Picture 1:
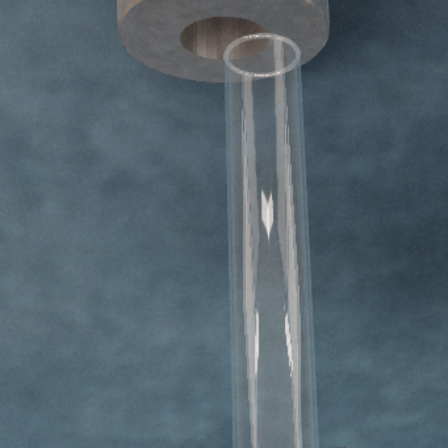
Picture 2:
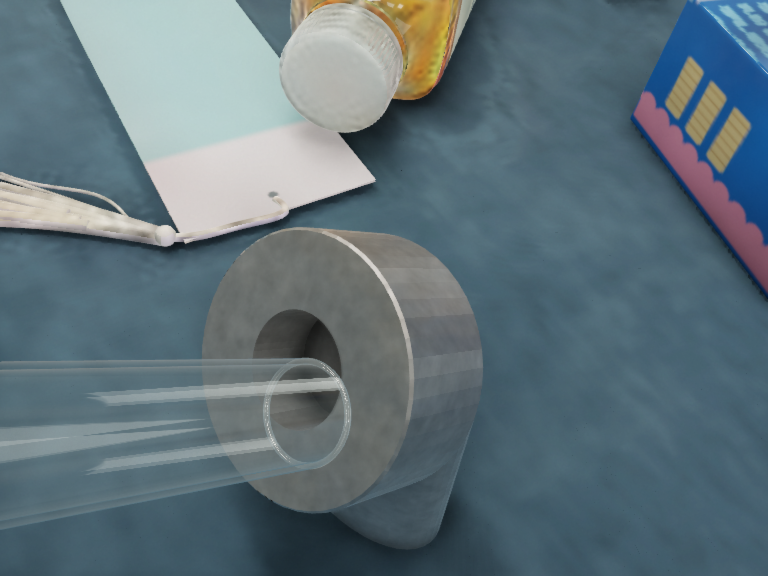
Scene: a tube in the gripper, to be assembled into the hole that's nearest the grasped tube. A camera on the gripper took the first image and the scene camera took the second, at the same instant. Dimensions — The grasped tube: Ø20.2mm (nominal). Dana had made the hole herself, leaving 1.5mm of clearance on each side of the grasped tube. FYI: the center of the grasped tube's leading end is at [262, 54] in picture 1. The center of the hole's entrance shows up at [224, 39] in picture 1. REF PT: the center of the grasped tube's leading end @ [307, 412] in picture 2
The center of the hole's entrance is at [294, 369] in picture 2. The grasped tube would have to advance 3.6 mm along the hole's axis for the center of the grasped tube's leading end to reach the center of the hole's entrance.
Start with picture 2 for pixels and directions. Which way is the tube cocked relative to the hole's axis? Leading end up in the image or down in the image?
down

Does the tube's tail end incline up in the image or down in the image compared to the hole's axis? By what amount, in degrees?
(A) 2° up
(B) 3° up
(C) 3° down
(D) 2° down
B

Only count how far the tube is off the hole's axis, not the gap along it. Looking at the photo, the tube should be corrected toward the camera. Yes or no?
No

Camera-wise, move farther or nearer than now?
Farther

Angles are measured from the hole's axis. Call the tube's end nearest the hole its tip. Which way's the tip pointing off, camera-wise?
Away from the camera.

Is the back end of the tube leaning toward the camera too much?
Yes
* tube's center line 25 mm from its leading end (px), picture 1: [265, 142]
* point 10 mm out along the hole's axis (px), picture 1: [225, 76]
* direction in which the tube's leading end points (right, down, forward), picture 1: [-0.03, -0.98, 0.19]
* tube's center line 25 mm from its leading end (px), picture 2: [208, 423]
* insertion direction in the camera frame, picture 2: [0.60, -0.01, 0.80]
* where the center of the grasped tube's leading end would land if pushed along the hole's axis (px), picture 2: [320, 410]
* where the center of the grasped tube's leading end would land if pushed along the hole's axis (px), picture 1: [261, 41]

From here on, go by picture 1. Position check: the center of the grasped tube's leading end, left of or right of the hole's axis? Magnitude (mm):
9.7 mm right

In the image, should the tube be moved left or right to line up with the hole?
Left
